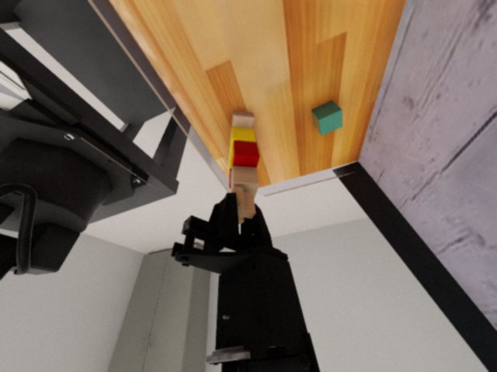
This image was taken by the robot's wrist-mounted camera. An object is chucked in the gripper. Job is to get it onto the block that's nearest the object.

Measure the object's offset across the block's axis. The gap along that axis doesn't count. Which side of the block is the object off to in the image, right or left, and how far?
Left, 8.1 mm

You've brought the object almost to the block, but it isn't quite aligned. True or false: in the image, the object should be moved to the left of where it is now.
False

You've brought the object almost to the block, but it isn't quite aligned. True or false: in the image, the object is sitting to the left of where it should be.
True

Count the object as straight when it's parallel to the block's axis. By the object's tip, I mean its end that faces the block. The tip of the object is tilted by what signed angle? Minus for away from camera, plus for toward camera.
-6°
